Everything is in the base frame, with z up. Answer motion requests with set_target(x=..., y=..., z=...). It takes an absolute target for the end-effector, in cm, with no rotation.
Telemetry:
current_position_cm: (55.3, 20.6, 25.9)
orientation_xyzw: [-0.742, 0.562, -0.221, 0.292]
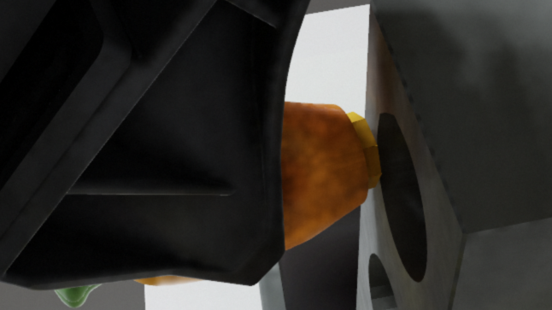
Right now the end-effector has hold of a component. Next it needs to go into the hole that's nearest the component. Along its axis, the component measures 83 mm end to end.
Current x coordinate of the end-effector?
55.3 cm
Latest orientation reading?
[-0.742, 0.562, -0.221, 0.292]
